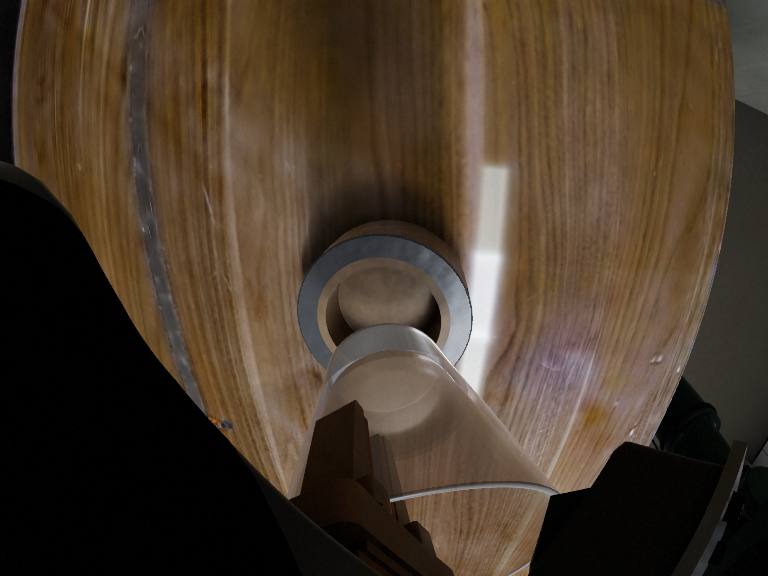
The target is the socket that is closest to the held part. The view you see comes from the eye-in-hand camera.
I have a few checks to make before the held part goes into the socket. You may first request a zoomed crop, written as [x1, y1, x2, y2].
[200, 146, 630, 576]
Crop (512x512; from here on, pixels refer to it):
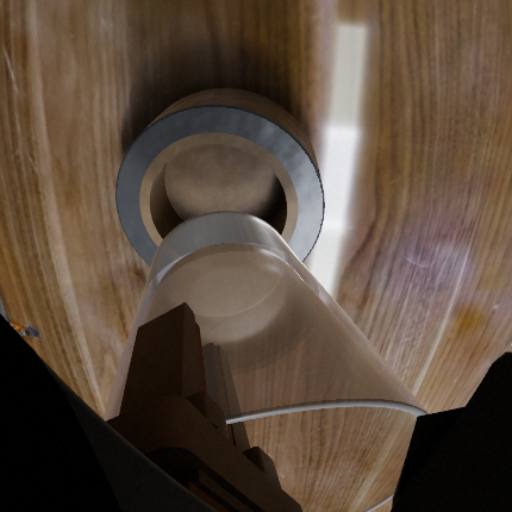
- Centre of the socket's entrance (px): (217, 210)
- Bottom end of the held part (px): (220, 268)
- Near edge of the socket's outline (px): (232, 145)
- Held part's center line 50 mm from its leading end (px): (237, 354)
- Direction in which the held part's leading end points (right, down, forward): [-0.11, -0.40, 0.91]
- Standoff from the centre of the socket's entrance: 40 mm
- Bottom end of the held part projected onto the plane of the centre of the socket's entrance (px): (230, 224)

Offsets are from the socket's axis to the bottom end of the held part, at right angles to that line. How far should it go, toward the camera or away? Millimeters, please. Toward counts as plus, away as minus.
+6 mm

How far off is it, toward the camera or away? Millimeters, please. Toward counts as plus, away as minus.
-6 mm

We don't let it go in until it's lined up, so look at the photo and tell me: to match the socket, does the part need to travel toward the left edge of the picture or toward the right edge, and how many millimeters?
Toward the left edge, 8 mm

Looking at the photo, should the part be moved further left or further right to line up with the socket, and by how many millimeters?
Further left, 8 mm

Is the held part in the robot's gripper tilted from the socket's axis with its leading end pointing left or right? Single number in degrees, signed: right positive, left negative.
-14

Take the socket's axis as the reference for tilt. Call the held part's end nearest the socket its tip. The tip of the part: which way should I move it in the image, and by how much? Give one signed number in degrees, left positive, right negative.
-14°
